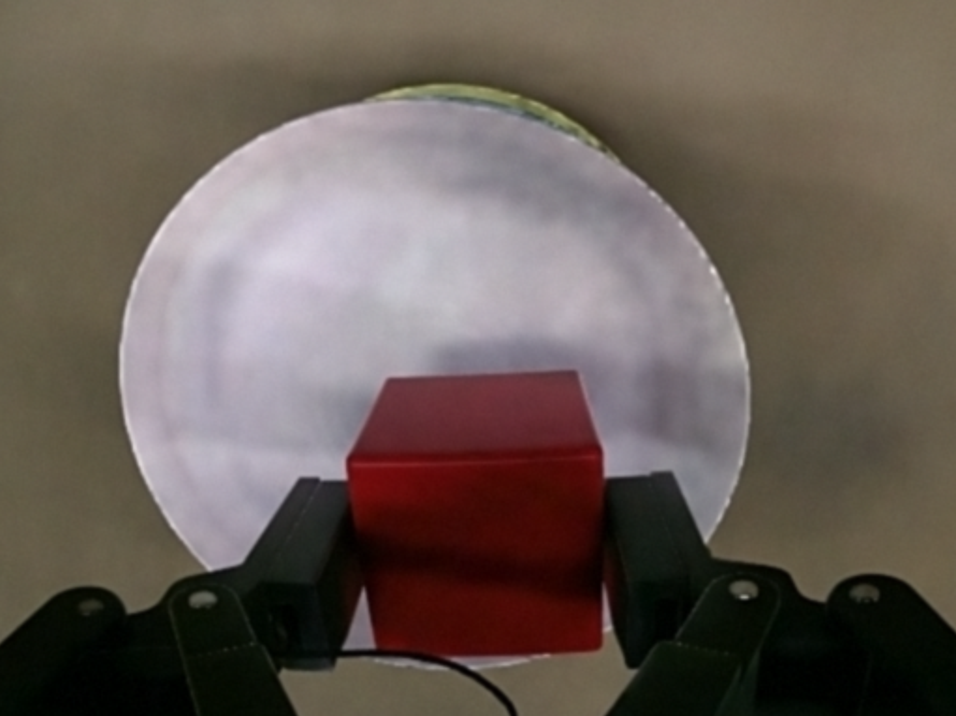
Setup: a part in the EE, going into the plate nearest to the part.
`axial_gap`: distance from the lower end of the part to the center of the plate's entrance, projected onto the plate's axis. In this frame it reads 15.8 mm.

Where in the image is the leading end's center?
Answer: (486, 462)

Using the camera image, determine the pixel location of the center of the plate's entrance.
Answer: (419, 435)

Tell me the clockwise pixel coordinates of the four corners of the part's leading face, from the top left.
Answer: (384, 375), (578, 367), (582, 538), (403, 545)

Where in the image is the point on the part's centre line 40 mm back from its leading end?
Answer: (482, 541)

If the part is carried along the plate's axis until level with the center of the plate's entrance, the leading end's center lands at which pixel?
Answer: (488, 433)

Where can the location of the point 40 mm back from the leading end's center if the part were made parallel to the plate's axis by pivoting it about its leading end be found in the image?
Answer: (481, 557)

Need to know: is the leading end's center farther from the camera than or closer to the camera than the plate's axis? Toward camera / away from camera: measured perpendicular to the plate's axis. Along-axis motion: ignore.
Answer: closer

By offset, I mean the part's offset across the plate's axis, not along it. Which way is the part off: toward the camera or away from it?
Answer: Toward the camera, 4 mm.

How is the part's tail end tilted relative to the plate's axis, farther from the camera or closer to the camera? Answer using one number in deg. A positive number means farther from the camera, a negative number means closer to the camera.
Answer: -6

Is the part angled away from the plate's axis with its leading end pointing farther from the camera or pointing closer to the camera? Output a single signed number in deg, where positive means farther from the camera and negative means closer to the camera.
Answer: 6
